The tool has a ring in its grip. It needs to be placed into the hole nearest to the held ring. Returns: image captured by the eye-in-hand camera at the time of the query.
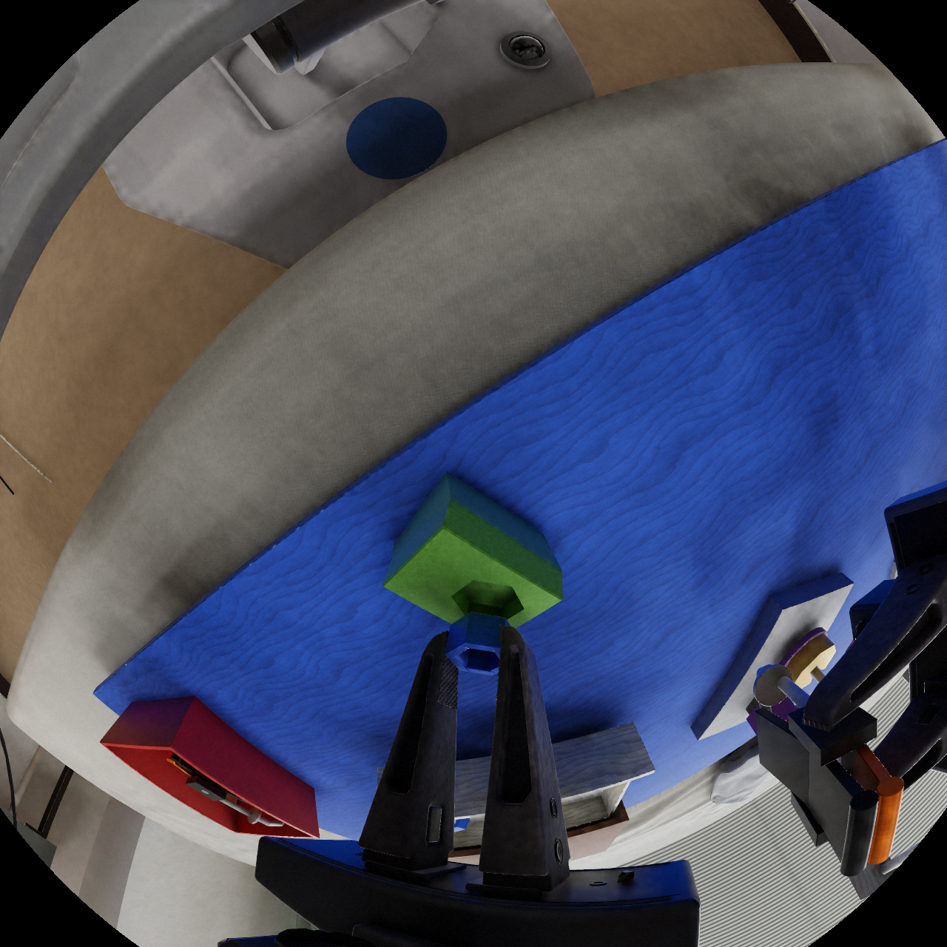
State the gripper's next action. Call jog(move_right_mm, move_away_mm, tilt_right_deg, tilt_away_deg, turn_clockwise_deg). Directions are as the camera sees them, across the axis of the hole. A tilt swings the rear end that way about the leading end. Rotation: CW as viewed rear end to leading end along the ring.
jog(0.1, -6.5, 0, 0, 0)
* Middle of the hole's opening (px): (487, 603)
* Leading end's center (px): (483, 630)
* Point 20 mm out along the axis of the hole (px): (480, 653)
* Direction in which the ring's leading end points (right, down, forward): [0.13, -0.56, 0.82]
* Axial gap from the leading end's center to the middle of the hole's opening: 7.1 mm
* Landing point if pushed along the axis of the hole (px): (486, 613)
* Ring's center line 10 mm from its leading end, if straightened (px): (480, 655)
